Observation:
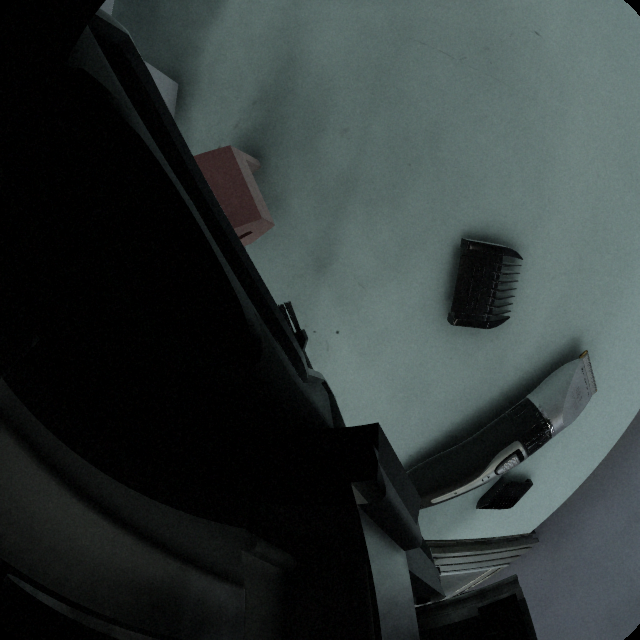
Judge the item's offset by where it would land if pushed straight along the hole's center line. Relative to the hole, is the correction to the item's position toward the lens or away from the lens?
Toward the lens
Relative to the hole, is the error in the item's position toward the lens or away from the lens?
Away from the lens
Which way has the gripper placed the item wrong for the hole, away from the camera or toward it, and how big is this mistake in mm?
Away from the camera, 9 mm.
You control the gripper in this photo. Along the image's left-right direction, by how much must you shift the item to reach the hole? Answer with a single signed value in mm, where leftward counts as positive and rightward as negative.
+4 mm
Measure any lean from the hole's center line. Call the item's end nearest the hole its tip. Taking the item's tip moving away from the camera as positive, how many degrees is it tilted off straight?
5°
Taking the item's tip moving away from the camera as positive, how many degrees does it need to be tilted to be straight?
-5°
